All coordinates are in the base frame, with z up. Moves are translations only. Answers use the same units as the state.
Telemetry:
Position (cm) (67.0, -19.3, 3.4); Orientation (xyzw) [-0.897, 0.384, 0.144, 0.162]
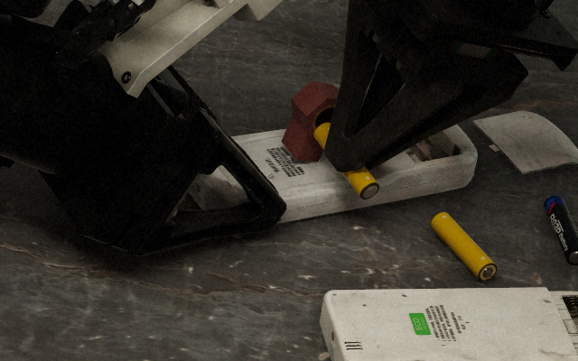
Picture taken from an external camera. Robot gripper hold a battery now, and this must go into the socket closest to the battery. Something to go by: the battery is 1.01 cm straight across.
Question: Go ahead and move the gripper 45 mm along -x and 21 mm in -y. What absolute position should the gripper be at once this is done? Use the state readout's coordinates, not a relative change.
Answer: (62.5, -21.4, 3.4)
